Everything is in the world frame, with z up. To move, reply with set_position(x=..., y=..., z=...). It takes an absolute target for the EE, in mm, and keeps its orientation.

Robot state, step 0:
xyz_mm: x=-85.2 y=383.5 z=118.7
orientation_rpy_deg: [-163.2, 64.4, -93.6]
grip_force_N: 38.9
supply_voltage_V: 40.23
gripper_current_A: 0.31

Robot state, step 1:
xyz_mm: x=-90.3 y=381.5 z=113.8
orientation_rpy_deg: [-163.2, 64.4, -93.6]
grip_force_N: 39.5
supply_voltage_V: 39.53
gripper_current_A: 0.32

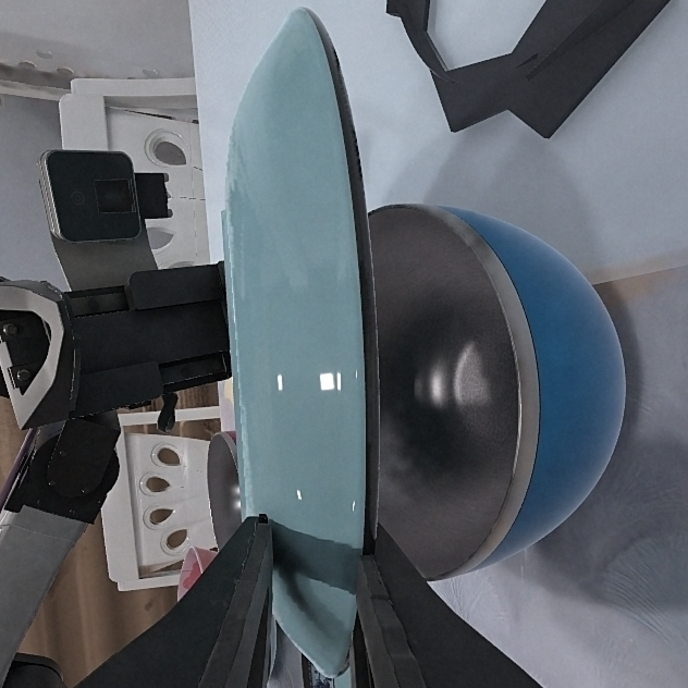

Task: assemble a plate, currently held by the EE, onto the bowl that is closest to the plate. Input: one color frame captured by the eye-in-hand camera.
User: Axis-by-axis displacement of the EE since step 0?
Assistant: x=-5.1 y=-2.0 z=-4.9

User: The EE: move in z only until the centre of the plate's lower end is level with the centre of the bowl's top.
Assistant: set_position(x=-90.3, y=381.5, z=88.5)
